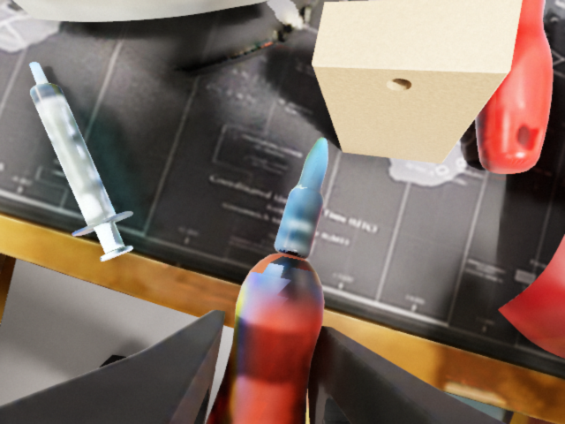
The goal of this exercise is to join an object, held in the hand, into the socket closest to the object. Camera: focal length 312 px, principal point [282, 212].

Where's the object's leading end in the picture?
[322, 138]

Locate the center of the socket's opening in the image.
[398, 84]

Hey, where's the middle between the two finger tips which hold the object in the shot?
[268, 343]

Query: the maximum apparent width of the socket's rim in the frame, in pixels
26

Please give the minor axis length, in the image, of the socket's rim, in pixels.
12

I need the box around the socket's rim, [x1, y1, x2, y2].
[386, 78, 411, 90]

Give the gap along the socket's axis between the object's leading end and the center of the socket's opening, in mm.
20

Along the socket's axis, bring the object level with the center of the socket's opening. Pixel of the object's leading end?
[339, 59]

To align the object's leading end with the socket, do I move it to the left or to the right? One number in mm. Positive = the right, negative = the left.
16

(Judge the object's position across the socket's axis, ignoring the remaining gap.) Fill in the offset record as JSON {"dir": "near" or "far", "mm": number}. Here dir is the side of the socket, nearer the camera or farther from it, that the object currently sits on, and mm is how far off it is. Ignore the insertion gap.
{"dir": "near", "mm": 9}

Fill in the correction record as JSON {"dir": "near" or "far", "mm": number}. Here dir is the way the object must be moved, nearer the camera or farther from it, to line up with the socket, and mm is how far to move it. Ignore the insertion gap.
{"dir": "far", "mm": 9}

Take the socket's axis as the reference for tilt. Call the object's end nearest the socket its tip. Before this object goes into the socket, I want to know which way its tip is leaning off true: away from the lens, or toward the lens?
Away from the lens

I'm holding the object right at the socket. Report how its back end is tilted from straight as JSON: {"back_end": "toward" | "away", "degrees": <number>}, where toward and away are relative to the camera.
{"back_end": "toward", "degrees": 7.6}
